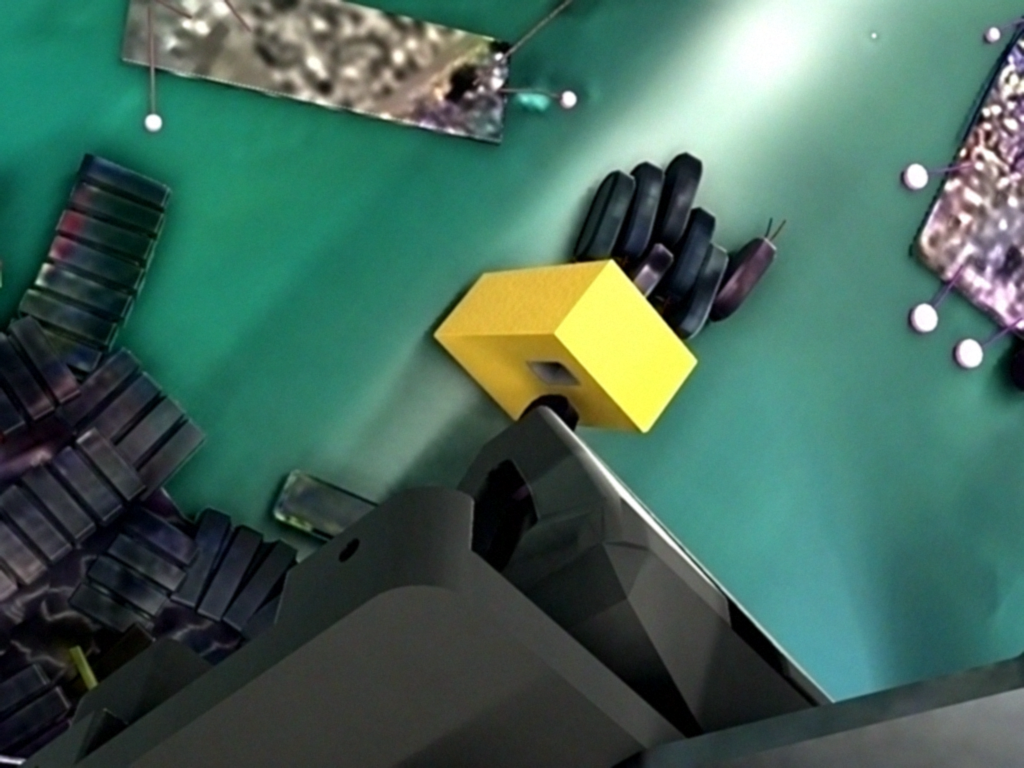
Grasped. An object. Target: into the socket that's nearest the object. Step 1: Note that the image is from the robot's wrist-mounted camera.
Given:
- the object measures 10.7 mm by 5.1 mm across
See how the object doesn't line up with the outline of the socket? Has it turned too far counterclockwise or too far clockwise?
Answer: clockwise
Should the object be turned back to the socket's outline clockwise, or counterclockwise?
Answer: counterclockwise
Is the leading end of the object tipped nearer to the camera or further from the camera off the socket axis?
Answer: Further
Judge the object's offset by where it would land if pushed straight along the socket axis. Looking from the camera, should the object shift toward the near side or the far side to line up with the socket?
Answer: Near side
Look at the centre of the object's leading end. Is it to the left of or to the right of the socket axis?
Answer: Right
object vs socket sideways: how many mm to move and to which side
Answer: 4 mm, left
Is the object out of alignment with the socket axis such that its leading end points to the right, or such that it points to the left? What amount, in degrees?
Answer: 3° left
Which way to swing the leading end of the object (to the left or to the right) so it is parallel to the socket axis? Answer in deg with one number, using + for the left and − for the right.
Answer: -3
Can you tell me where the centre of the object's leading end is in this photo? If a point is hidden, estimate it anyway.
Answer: (562, 400)
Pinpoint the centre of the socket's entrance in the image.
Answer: (552, 373)
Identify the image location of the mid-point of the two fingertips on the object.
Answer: (531, 442)
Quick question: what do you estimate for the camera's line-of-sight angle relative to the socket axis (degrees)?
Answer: 69
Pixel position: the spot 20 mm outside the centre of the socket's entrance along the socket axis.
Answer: (485, 461)
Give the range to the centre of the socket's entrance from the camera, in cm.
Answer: 20.8 cm
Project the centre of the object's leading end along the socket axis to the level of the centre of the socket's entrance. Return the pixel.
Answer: (566, 395)
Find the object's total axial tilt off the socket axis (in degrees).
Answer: 4
